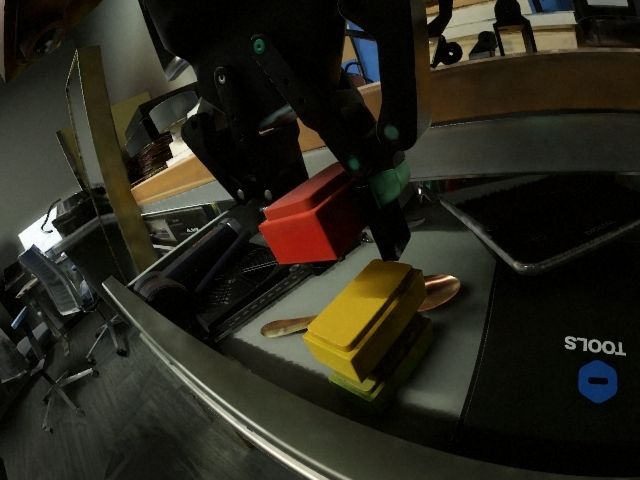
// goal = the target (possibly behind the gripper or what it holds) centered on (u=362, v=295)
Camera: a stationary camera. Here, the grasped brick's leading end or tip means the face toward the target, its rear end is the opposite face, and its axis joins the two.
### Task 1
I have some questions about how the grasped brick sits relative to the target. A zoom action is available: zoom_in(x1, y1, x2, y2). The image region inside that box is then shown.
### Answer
zoom_in(130, 140, 450, 460)
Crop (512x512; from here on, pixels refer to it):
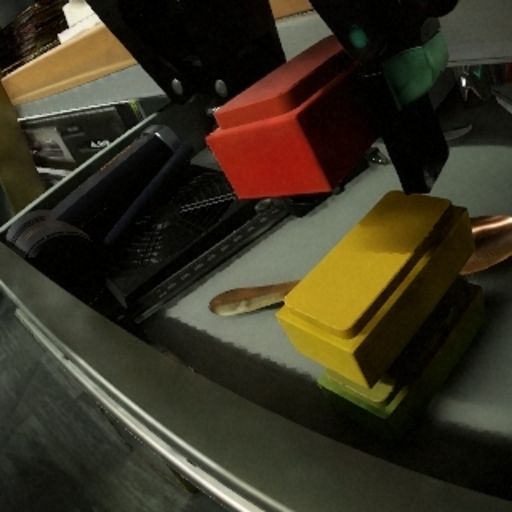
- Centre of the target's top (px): (372, 249)
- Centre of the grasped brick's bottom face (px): (343, 133)
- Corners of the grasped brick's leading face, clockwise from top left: (238, 200), (350, 96), (429, 78), (332, 192)
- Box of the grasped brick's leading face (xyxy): [238, 78, 429, 200]
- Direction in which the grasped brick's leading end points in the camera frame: [0.42, 0.85, 0.32]
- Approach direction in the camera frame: [0.34, 0.83, 0.43]
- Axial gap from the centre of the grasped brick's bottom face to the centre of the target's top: 35.2 mm
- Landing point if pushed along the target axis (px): (377, 227)

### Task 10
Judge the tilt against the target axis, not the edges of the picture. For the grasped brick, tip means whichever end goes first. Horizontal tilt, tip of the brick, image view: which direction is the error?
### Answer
Right

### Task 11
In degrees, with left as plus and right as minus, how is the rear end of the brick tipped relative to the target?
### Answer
+4.5°

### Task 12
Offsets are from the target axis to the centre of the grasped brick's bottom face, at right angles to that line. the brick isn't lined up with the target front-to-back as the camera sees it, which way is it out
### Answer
back, away from the camera

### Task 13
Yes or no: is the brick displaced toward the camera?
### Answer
No

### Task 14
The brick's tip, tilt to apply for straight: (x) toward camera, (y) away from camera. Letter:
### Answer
y

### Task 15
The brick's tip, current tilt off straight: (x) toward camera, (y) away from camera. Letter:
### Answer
x

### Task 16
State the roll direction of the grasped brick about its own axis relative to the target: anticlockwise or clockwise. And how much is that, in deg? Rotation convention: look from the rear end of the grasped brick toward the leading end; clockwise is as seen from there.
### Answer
10.7° anticlockwise
